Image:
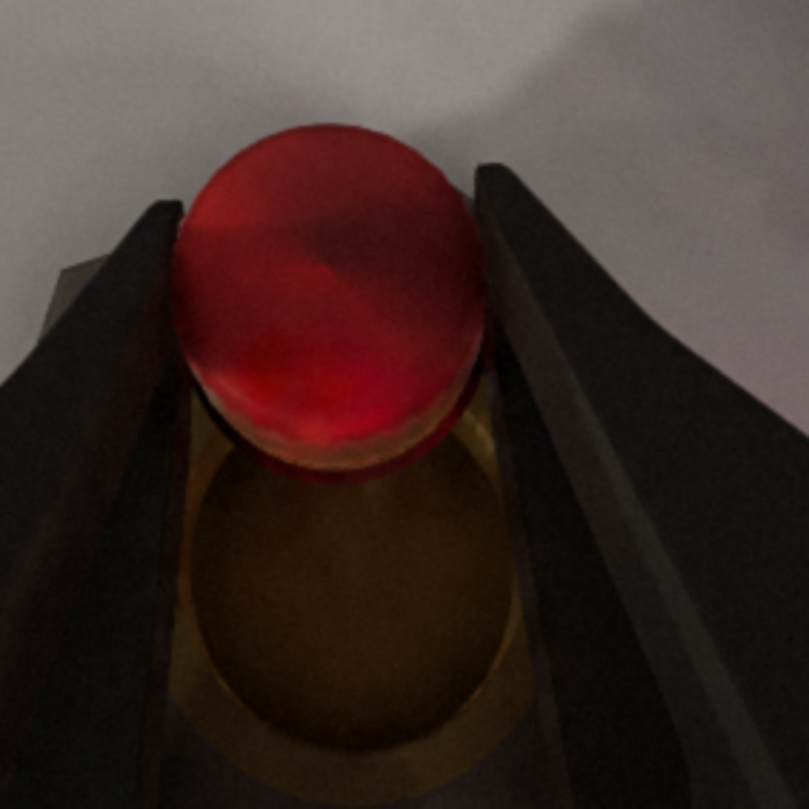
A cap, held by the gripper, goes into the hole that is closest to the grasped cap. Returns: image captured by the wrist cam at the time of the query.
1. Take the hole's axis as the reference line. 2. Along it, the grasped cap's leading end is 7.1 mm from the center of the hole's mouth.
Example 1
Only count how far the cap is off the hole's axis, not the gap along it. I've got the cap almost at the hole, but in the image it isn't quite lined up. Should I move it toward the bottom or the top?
bottom
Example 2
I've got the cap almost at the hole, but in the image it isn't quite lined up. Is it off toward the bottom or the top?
top
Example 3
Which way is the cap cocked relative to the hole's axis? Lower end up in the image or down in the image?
Up
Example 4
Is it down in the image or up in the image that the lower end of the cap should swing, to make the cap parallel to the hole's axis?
Down
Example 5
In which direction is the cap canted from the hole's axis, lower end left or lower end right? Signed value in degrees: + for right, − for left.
1
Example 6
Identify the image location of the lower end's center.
[334, 319]
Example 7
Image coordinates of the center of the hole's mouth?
[350, 536]
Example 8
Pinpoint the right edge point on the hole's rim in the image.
[526, 535]
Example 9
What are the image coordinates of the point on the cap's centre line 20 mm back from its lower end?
[329, 272]
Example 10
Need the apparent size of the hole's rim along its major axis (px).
392 px
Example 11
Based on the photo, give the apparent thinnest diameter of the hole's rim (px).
351 px
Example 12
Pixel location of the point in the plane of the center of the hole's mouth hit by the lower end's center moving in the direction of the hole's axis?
[335, 341]
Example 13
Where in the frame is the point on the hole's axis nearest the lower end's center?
[349, 522]
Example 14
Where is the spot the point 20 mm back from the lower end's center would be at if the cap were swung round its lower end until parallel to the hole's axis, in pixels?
[331, 245]
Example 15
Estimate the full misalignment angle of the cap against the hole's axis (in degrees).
7°
